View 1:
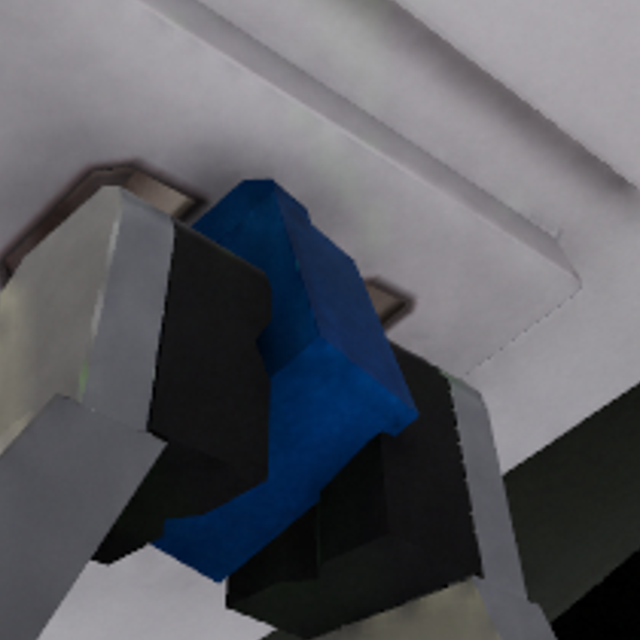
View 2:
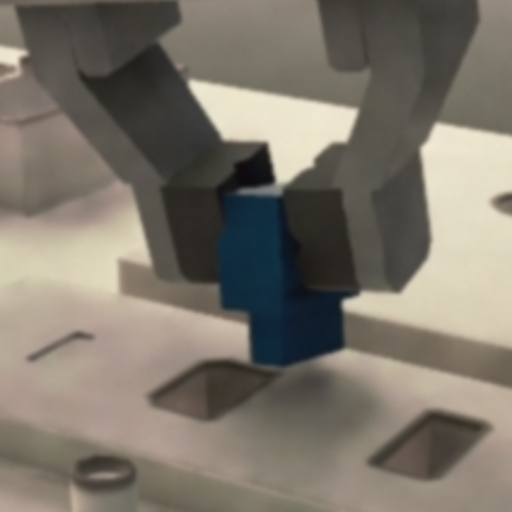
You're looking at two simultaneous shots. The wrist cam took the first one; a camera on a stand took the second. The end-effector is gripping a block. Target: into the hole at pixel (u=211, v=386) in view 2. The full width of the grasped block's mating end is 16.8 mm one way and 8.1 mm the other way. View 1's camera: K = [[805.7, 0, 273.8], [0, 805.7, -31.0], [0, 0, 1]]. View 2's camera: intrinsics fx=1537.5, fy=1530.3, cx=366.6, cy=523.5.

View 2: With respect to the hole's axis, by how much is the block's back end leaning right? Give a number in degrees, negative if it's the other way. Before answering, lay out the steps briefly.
Leading end at (294, 356)
10 mm back along its center line: (291, 292)
If it were straight, that would be at (296, 296)
The difference has a component of 4.2 px left
At about 6.52 px/mm, that's 4.2 / 6.52 = 0.6 mm
Its back end leans asin(0.6 / 10) = 3° that way, so its leading end points right
Answer: -3

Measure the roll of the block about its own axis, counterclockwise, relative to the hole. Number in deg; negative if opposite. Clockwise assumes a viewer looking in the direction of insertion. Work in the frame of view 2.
-7

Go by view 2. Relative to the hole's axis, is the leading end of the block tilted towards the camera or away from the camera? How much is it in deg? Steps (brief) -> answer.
If it were straight, the block would be seen about 67° from end-on
It's seen about 79° from end-on
Its back end leans 79 - 67 = 12° away from the camera, so its leading end points towards the camera
Answer: 12° towards

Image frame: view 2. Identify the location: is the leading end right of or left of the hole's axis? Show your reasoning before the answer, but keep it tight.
Leading end at (294, 356), hole at (211, 386)
Gap along the axis ≈ 3.6 mm
Pushed straight in, it lands at (293, 377)
Its miss has a component of 82.0 px right
Scale that way ≈ 6.44 px/mm
Offset = 82.0 / 6.44 = 12.7 mm
Answer: Right

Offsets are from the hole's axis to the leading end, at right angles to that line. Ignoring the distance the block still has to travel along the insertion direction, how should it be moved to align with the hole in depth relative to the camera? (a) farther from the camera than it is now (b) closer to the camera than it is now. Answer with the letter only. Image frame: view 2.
b

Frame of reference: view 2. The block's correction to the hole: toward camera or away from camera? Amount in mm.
Toward camera, 4.1 mm.

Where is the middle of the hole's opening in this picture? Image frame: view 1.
(92, 238)

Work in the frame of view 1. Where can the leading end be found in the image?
(223, 240)

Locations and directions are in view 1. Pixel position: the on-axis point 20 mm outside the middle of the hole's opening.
(96, 428)

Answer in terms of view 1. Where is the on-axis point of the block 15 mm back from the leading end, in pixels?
(246, 351)

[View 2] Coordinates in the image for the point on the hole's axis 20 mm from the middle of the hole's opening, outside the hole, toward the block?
(211, 263)

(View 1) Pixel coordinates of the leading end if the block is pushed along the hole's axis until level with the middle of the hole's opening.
(218, 213)
